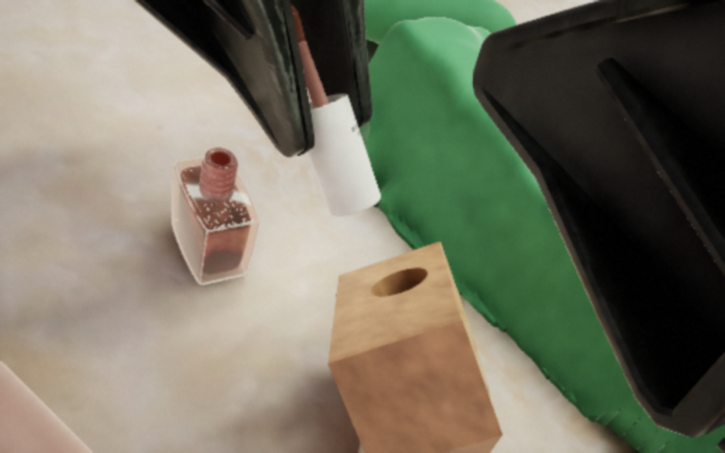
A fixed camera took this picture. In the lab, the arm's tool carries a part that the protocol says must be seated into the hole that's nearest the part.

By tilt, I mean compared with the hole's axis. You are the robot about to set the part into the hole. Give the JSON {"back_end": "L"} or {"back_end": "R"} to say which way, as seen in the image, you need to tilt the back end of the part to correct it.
{"back_end": "L"}
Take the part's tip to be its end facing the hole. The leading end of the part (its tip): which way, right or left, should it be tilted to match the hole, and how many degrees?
Right, 2°
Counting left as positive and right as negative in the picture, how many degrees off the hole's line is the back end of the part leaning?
-2°
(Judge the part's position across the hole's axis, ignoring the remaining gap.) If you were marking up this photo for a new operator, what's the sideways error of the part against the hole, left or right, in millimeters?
Left, 4.0 mm
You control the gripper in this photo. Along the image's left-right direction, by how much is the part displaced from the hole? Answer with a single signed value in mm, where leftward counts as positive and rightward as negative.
+4.0 mm
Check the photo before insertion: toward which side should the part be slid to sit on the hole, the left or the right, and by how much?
The right, 4.0 mm
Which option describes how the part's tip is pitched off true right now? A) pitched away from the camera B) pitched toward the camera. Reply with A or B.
A
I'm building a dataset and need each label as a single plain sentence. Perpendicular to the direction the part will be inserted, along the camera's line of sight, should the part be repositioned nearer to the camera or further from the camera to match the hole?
It should be repositioned nearer to the camera.
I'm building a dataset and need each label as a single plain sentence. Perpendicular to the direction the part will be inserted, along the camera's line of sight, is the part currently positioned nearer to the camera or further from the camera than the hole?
It is positioned further from the camera.
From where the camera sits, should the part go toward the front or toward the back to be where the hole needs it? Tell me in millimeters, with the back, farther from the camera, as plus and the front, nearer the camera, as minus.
-3.3 mm
